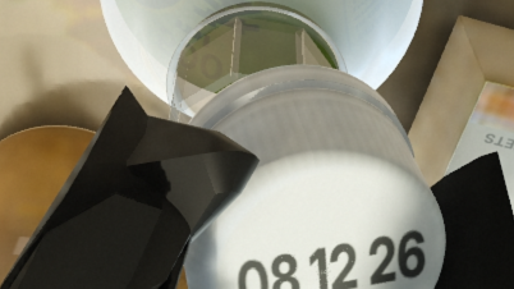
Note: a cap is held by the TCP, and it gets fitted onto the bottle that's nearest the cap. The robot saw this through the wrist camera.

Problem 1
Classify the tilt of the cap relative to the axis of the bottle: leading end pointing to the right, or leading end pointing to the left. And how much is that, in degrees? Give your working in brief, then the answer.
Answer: Leading end at [288, 170]
20 mm back along its center line: [321, 265]
If it were straight, that would be at [290, 273]
The difference has a component of 31.3 px to the right
At about 8.77 px/mm, that's 31.3 / 8.77 = 3.6 mm
Its back end leans asin(3.6 / 20) = 10° that way, so its leading end points to the left
Answer: left, 10°
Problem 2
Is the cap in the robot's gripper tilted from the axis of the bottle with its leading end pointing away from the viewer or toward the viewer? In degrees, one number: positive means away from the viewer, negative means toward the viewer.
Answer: +3
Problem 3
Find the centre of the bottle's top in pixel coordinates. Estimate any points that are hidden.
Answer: [252, 152]
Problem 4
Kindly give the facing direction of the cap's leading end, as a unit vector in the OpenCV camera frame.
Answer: [-0.19, -0.39, 0.90]
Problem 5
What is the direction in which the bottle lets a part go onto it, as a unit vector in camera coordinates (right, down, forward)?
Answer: [-0.01, -0.44, 0.90]
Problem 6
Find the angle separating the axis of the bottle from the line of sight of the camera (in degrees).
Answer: 35°
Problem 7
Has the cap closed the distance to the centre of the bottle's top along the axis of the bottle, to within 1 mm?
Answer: no
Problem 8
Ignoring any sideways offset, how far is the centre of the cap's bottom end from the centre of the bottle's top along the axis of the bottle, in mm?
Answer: 8.5 mm
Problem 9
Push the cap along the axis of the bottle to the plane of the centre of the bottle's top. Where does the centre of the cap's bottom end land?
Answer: [287, 134]
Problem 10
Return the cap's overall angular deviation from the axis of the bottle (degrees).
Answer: 11°
